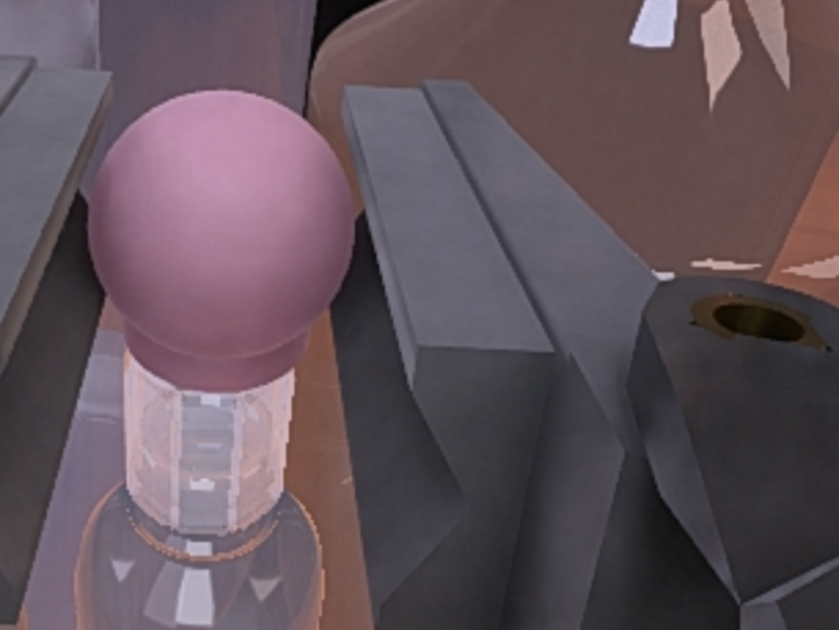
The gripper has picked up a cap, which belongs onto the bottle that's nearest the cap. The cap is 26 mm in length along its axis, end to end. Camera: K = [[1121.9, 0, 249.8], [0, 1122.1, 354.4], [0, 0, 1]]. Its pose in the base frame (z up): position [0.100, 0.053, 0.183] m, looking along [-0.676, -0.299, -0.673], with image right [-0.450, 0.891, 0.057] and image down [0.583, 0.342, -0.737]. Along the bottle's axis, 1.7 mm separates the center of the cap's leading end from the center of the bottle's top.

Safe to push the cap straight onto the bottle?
Yes. It's lined up and straight, so push it straight on.
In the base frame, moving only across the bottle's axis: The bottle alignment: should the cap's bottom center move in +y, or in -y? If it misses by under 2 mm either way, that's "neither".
neither
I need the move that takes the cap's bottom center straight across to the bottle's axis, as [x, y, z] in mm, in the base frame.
[0.3, -0.3, 0.0]
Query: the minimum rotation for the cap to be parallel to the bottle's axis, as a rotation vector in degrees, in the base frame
[0, 0, 0]
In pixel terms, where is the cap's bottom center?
x=216, y=329
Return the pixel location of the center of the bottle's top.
x=211, y=342
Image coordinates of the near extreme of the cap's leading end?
x=213, y=394
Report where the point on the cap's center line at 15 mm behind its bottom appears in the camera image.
x=222, y=209
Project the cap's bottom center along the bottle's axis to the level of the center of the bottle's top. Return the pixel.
x=215, y=341
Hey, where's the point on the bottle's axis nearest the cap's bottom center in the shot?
x=212, y=330
